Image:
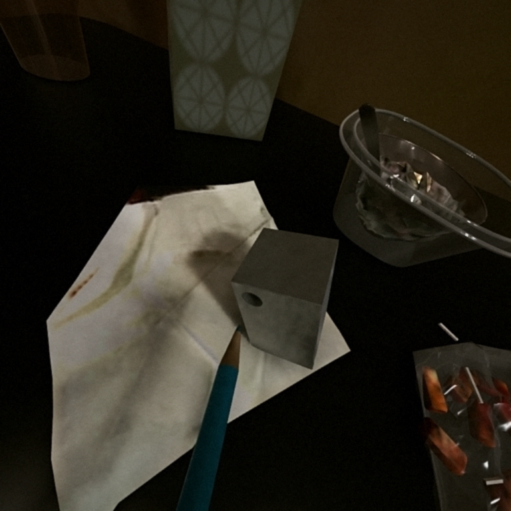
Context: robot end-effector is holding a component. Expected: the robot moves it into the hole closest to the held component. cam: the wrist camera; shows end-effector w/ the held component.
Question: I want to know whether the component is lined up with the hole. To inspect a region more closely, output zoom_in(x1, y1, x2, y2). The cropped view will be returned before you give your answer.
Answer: zoom_in(140, 250, 280, 390)
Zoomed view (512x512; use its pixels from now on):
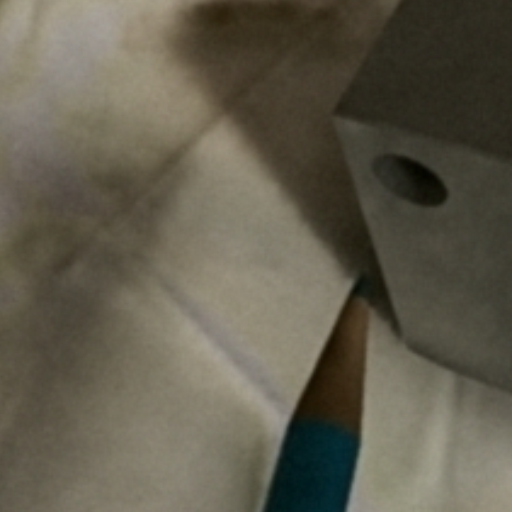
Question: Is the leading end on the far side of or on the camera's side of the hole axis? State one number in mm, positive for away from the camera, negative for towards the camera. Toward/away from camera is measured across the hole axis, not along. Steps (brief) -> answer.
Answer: Leading end at [369, 255], hole at [409, 180]
Gap along the axis ≈ 9.3 mm
Pushed straight in, it lands at [403, 187]
Its miss has a component of 8.2 px away from the camera
Scale that way ≈ 4.05 px/mm
Offset = 8.2 / 4.05 = 2.0 mm
=> 2.0
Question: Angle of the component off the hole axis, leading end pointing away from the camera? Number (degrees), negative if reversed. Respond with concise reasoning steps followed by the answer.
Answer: If it were straight, the component would be seen about 67° from end-on
It's seen about 57° from end-on
Its back end leans 67 - 57 = 10° towards the camera, so its leading end points away from the camera
=> 10
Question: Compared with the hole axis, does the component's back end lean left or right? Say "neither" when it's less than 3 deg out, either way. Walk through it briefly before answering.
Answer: Leading end at [369, 255]
20 mm back along its center line: [323, 438]
If it were straight, that would be at [279, 434]
The difference has a component of 40.1 px right
At about 10.64 px/mm, that's 40.1 / 10.64 = 3.8 mm
Its back end leans asin(3.8 / 20) = 11° that way, so its leading end points left
=> right
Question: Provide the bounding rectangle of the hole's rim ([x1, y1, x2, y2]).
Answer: [371, 153, 448, 206]
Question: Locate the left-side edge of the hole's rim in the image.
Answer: [371, 161]
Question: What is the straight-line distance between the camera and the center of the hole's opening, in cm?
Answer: 9.7 cm
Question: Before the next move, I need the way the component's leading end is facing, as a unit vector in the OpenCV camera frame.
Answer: [0.17, -0.63, 0.76]
